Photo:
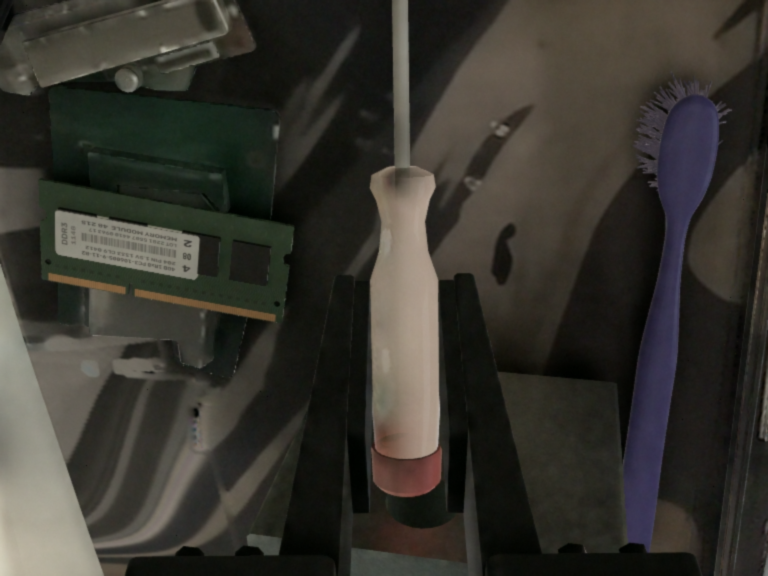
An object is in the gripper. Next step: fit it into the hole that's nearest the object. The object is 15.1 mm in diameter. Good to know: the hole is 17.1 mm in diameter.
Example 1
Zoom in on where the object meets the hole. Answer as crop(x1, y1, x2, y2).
crop(160, 146, 590, 576)
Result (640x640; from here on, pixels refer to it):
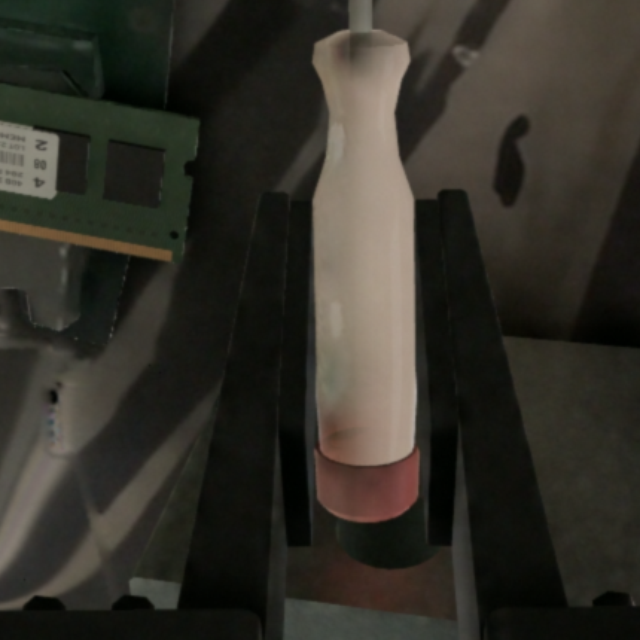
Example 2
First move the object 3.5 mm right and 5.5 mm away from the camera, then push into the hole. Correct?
No. Tilt the object's rear end 15° towards the camera, pivoting on its leading end. Then make that move, and push it straight in.
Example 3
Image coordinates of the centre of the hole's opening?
x=391, y=529
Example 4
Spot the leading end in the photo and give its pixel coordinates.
x=367, y=502
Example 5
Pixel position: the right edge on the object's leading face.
x=418, y=502
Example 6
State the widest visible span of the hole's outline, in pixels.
112
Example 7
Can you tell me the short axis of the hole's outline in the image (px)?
78
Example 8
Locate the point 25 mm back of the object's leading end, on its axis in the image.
x=365, y=340
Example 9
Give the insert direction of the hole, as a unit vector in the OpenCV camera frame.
[0.03, 0.88, 0.47]
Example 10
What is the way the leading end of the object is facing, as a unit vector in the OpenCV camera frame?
[0.02, 0.97, 0.23]
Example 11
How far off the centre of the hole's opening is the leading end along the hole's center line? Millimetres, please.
10.1 mm
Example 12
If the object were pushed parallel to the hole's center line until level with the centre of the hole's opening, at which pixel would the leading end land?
x=368, y=554
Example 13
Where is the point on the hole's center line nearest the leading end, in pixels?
x=390, y=477
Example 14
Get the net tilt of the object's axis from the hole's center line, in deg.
15
